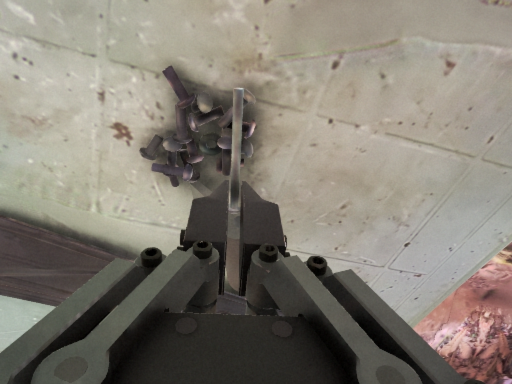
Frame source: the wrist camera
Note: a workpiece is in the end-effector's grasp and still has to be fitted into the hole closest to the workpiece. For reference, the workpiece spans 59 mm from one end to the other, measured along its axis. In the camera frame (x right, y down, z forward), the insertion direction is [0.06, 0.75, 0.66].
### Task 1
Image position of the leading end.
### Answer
(233, 211)
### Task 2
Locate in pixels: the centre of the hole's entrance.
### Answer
(241, 221)
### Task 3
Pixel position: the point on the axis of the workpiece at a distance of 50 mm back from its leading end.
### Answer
(237, 111)
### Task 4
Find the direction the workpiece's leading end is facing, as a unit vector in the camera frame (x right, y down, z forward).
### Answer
[-0.06, 0.78, 0.63]
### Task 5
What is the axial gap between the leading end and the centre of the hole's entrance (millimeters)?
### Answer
7.2 mm
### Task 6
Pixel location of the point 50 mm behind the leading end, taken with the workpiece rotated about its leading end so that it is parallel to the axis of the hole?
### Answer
(219, 113)
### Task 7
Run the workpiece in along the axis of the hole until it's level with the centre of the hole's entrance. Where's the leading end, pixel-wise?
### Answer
(235, 222)
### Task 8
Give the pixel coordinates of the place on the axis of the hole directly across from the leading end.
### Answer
(239, 210)
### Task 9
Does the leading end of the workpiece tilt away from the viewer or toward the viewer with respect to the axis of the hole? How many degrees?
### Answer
Toward, 1 degree
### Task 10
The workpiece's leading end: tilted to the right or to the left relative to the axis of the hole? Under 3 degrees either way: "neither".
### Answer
Left
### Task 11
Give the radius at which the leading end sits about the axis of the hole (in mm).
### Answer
2.8 mm
